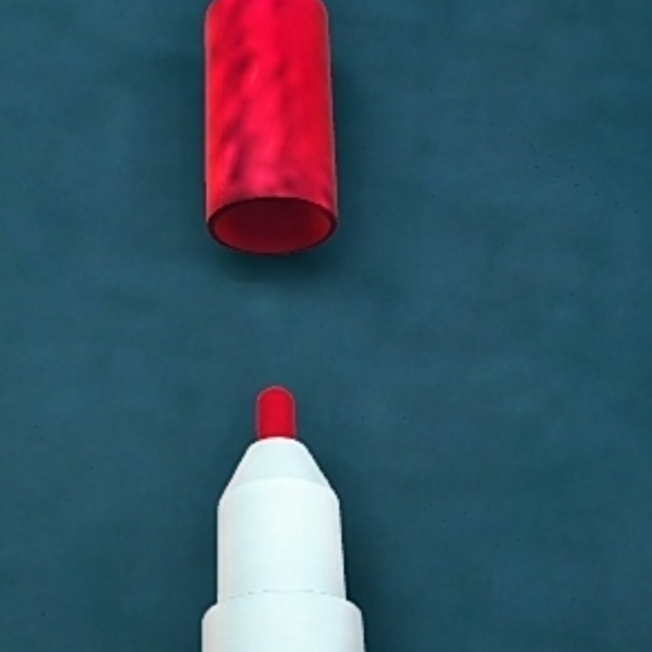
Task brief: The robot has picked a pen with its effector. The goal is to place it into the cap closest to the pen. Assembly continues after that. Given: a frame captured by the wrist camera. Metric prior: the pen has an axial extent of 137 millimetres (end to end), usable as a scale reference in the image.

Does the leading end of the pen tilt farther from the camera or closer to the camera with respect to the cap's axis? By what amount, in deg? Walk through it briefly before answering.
If it were straight, the pen would be seen about 72° from end-on
It's seen about 59° from end-on
Its tail end leans 72 - 59 = 13° closer to the camera, so its leading end points farther from the camera
So: Farther, 13°
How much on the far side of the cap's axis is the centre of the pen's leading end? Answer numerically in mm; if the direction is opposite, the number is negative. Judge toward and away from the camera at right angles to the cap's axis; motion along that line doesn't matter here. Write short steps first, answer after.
Leading end at (275, 391), cap at (272, 228)
Gap along the axis ≈ 21.5 mm
Pushed straight in, it lands at (270, 211)
Its miss has a component of 16.2 px closer to the camera
Scale that way ≈ 3.9 px/mm
Offset = 16.2 / 3.9 = 4.2 mm
So: -4.2
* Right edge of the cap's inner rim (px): (330, 226)
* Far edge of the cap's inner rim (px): (272, 252)
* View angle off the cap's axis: 63°
